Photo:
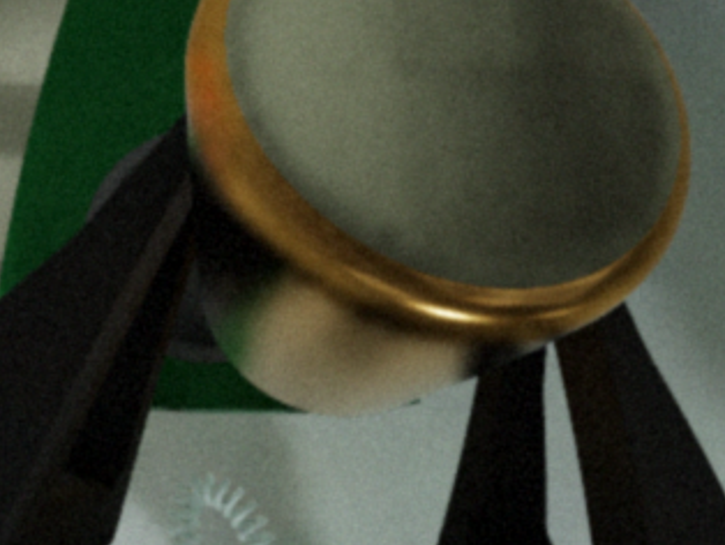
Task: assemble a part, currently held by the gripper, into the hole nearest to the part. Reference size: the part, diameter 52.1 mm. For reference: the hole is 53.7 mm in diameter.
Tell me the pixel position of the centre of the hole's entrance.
[209, 235]
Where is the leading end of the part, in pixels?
[345, 271]
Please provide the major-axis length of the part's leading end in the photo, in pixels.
286
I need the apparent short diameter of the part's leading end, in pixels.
269
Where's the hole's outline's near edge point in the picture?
[183, 343]
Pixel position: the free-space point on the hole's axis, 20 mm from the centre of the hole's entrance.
[206, 200]
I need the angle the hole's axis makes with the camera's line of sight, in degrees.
21
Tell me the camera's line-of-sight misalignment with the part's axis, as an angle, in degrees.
20
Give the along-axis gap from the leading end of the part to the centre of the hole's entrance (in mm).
31.1
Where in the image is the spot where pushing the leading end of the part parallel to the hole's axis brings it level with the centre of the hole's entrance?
[319, 310]
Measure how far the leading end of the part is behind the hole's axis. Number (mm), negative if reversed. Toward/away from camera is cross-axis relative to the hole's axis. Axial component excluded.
-13.1
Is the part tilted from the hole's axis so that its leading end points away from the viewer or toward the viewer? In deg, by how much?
1° away
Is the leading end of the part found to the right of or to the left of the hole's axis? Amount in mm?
28.7 mm right
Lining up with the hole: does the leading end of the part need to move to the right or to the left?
Left
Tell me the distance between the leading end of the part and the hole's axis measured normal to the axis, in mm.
31.5
